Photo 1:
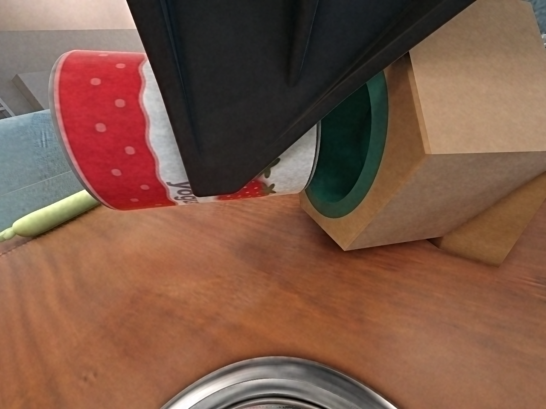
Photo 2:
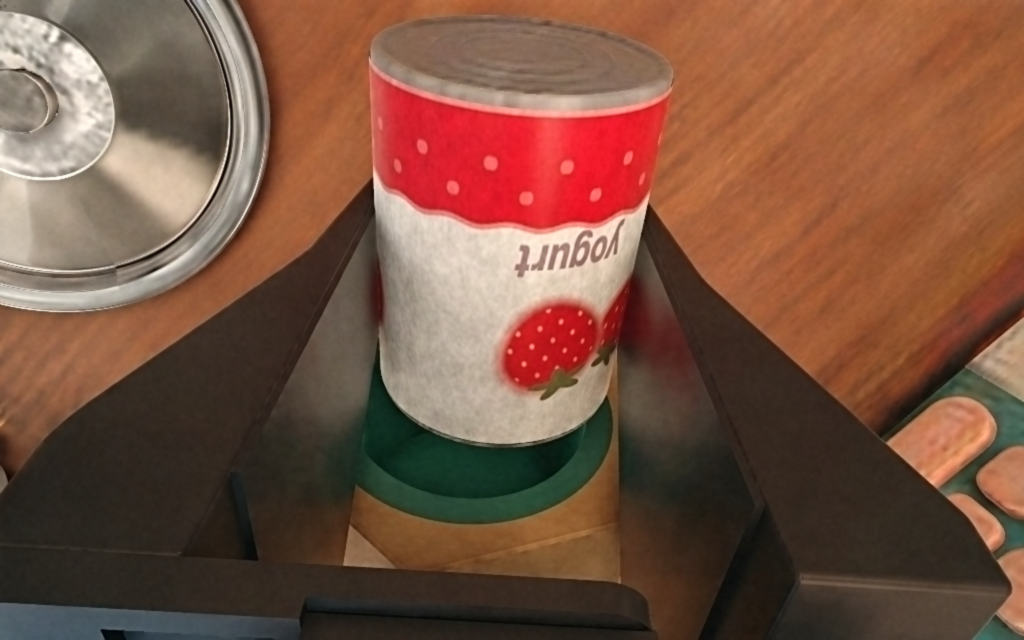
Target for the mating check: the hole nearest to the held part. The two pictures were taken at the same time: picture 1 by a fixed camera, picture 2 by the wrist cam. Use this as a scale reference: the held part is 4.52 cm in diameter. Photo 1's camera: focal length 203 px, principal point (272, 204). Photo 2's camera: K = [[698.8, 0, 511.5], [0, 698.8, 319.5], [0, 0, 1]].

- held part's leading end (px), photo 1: (294, 133)
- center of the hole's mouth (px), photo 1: (325, 138)
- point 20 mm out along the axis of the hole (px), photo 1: (273, 139)
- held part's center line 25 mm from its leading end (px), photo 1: (227, 135)
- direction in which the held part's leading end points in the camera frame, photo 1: [0.97, -0.11, 0.21]
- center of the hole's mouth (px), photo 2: (470, 404)
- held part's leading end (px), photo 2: (495, 367)
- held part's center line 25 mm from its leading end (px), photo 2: (505, 259)
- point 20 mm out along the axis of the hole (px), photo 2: (475, 329)
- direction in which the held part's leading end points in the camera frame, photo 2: [-0.08, 0.81, 0.58]
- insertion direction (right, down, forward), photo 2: [-0.08, 0.79, 0.60]
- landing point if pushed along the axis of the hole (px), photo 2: (492, 406)
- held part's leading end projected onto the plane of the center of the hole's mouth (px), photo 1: (321, 133)
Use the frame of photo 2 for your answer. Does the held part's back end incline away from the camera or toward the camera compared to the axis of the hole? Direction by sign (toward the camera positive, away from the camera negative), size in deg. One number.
-1.9
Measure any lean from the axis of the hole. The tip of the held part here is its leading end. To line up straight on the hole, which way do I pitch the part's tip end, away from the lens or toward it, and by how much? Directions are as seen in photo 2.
Away from the lens, 1.9°
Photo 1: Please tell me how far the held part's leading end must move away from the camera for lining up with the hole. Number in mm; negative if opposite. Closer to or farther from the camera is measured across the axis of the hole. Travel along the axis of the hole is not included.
-4.1
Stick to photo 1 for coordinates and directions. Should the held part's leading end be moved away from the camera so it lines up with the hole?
no
